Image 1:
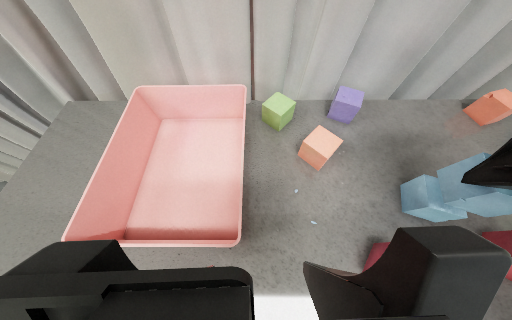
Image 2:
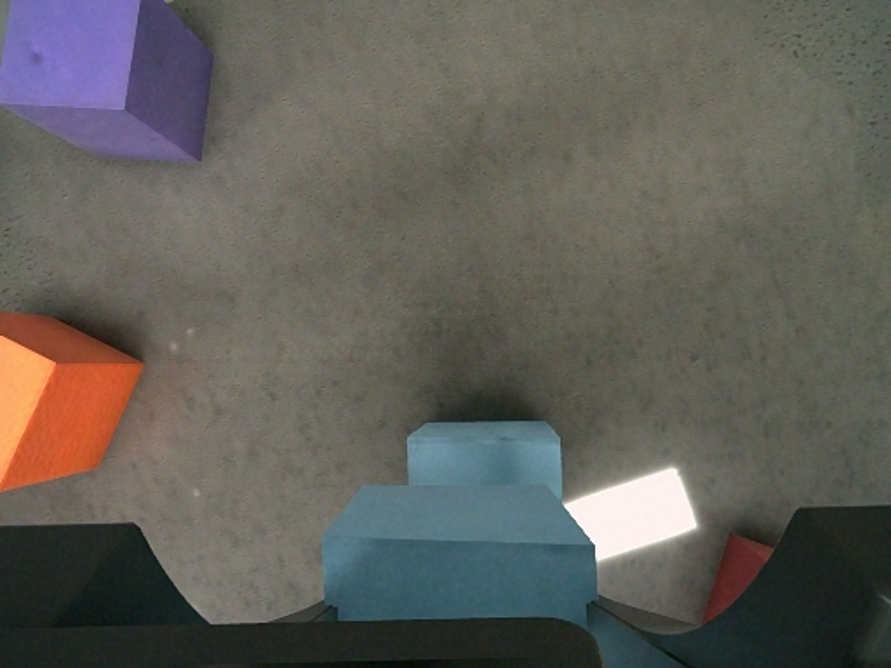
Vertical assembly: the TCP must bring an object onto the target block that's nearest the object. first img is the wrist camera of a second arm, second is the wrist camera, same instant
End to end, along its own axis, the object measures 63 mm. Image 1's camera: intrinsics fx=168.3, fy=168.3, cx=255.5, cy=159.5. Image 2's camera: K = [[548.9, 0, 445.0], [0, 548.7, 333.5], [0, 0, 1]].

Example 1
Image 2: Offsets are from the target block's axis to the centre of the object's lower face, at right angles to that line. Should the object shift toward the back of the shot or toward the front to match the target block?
Toward the front
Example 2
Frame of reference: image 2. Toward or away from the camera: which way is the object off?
Away from the camera
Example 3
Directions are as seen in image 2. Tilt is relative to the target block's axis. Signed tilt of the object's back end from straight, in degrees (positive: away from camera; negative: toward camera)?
-2°
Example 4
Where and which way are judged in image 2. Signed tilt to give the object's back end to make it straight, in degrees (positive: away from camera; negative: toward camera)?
+2°
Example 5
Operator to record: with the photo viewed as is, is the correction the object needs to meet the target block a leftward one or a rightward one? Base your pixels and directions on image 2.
Rightward
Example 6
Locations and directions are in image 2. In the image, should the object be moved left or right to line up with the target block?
Right
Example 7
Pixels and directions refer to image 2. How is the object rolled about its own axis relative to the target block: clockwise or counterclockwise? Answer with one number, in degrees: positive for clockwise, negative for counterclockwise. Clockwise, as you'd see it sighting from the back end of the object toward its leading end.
0
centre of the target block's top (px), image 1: x=444, y=194
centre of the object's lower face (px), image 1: x=459, y=192
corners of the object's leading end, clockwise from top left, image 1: x=436, y=170, x=474, y=182, x=485, y=217, x=443, y=203
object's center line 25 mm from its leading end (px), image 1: x=479, y=187
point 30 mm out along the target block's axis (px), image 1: x=463, y=189
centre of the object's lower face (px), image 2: x=456, y=576
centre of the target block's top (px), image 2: x=485, y=520
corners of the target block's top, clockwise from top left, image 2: x=406, y=436, x=560, y=434, x=567, y=608, x=410, y=606
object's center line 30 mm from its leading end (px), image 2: x=457, y=616
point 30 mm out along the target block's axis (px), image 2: x=483, y=546
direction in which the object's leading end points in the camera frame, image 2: [0.01, 0.09, 1.00]
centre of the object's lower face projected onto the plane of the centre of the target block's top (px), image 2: x=463, y=544
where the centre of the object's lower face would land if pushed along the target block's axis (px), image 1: x=440, y=198
